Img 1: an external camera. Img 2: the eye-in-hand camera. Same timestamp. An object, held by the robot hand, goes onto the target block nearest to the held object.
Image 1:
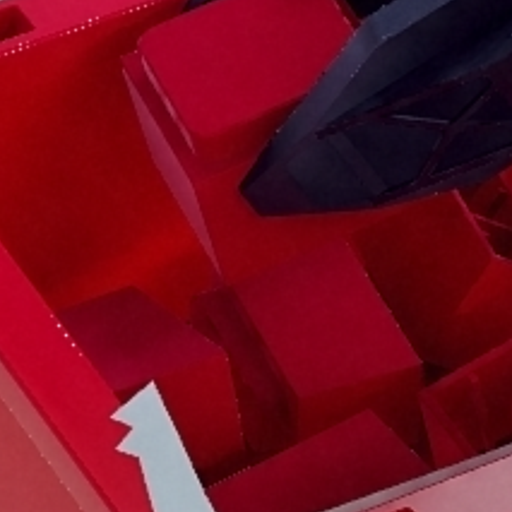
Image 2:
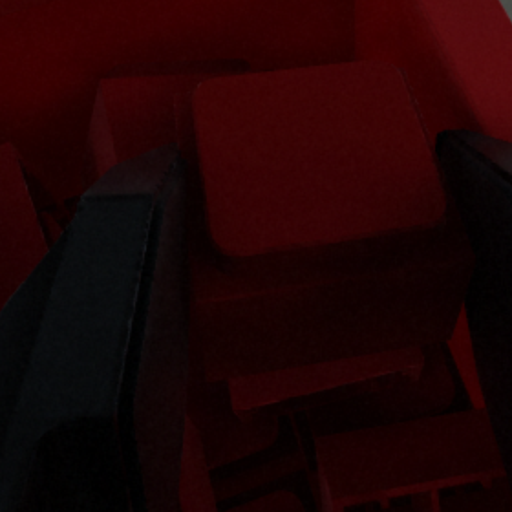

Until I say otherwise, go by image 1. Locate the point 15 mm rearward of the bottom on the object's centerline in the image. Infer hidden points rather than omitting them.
[266, 95]

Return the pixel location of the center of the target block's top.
[316, 308]

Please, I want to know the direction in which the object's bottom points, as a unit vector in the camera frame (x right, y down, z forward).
[0.24, 0.74, 0.63]

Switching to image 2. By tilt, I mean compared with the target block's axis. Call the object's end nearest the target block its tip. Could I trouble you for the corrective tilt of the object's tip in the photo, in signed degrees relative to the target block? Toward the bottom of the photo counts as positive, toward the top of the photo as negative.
-14°

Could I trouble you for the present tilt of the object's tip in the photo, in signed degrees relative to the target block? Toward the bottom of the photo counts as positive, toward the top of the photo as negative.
+14°

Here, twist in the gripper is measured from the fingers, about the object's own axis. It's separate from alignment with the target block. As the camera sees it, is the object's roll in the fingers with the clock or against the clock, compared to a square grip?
against the clock

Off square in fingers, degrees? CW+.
-7°

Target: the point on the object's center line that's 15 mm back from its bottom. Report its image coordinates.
[312, 189]

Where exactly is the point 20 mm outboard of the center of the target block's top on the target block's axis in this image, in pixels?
[310, 292]

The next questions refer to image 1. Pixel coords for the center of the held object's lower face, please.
[292, 177]

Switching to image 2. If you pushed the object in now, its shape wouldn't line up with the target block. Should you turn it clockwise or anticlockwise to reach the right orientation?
Turn it anticlockwise.

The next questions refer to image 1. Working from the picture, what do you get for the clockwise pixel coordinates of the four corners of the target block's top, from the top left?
[209, 254], [335, 220], [424, 363], [296, 400]

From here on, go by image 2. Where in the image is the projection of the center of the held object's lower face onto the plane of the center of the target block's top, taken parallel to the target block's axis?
[317, 305]

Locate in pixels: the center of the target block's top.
[316, 327]

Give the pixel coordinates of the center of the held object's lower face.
[309, 255]

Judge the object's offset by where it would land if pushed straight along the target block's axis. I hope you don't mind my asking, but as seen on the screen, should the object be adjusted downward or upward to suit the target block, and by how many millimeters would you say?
Downward, 3.7 mm

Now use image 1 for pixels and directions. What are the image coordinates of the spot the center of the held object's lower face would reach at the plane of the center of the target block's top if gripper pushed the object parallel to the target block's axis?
[289, 310]

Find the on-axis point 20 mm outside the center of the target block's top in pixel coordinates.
[318, 202]
